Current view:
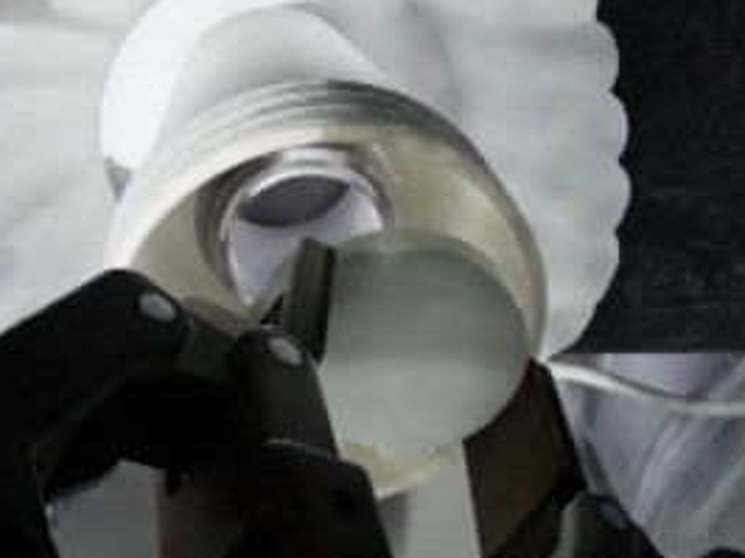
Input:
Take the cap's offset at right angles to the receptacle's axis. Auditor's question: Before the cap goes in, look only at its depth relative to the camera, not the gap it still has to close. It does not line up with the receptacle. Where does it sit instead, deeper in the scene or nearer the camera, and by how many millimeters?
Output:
Nearer the camera, 1.3 mm
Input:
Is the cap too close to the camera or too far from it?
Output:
Too close
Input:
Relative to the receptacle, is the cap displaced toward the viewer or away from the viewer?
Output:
Toward the viewer
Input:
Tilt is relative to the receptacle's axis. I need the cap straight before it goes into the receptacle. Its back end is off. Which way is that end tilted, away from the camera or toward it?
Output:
Toward the camera.
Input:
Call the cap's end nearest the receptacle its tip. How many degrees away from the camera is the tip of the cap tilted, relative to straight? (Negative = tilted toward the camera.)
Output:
3°
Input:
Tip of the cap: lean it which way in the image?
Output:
Left
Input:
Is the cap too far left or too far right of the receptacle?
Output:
right
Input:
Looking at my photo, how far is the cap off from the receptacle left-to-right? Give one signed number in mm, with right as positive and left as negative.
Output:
+13.4 mm
